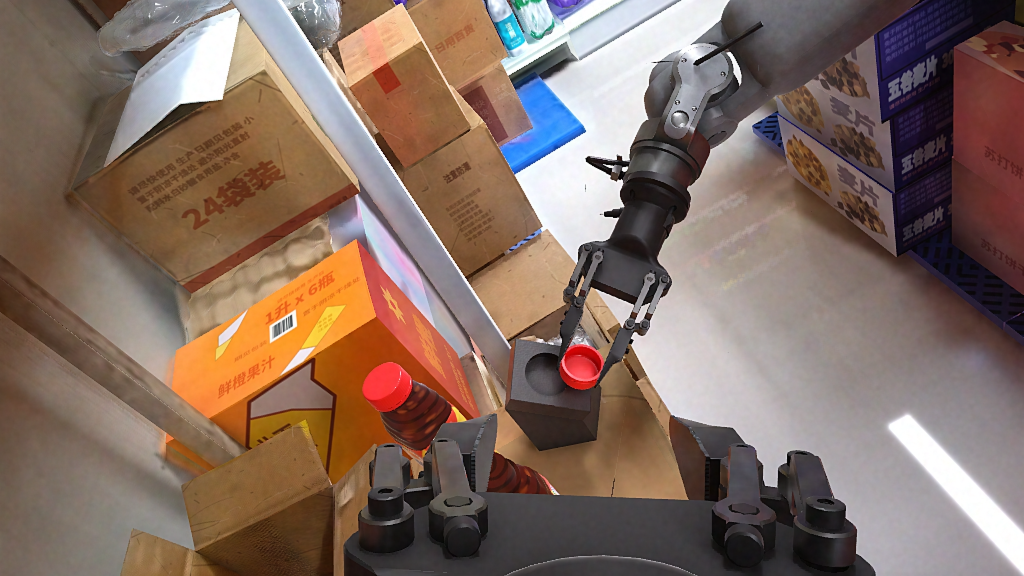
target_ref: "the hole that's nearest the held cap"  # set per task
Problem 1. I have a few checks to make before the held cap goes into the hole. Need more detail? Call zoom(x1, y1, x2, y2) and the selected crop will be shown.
zoom(500, 310, 660, 470)
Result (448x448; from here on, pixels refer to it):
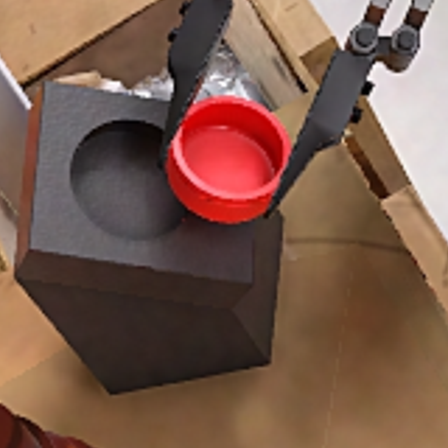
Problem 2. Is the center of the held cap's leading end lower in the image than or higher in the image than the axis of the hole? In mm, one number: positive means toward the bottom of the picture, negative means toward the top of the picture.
+3.4
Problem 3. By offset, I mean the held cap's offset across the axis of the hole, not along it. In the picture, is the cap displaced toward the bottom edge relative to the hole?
Yes
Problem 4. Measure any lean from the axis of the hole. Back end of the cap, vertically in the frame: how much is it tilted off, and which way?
8°, up
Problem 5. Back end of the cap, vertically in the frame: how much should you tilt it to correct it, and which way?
8°, down
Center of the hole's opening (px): [133, 179]
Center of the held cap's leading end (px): [222, 173]
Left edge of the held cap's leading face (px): [166, 172]
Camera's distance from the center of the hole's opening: 66.4 cm
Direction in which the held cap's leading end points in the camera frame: [-0.09, 0.60, 0.80]
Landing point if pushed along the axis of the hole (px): [208, 193]
